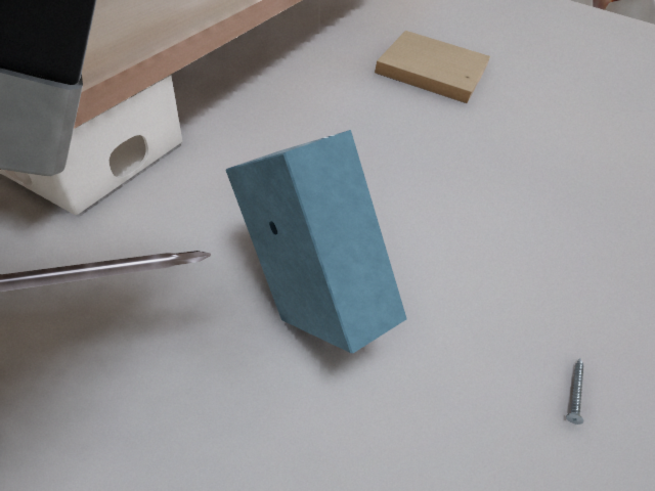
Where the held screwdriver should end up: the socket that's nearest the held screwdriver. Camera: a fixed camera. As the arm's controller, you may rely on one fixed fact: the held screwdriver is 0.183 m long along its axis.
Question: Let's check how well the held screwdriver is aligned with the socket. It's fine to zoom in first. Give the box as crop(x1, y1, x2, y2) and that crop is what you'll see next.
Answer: crop(70, 140, 310, 380)
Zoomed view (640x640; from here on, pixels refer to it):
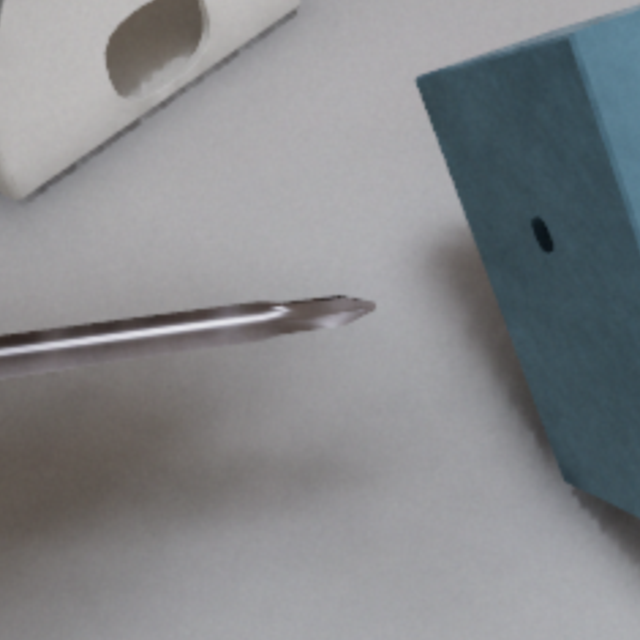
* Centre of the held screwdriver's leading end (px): [375, 305]

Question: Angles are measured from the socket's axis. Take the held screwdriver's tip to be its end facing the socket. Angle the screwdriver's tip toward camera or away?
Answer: away

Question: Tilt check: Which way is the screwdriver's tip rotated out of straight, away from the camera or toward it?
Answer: The tip is rotated 4° toward the camera.
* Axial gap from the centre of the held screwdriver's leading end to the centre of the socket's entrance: 27 mm
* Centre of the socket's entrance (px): [542, 235]

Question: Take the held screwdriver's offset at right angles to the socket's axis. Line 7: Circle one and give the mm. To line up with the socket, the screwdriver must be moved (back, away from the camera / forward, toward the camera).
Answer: Back, away from the camera, 6 mm

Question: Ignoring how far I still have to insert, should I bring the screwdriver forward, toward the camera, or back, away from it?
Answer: I should bring it back.

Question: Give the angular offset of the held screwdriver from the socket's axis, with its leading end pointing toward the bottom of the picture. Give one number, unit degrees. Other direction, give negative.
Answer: 15

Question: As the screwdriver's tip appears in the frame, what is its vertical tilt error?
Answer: Tip tilted down
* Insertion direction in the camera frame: [0.81, -0.38, 0.45]

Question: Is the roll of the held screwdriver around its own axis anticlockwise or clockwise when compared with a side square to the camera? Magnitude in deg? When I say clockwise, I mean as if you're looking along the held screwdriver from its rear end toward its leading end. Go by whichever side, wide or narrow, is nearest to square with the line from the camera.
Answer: Hard to tell from this view: probably between 39° clockwise and 3° clockwise. A closer look or another angle would help.
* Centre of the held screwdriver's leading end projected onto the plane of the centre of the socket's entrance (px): [555, 228]
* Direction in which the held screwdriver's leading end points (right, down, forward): [0.91, -0.13, 0.40]
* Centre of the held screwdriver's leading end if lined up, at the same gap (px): [366, 310]
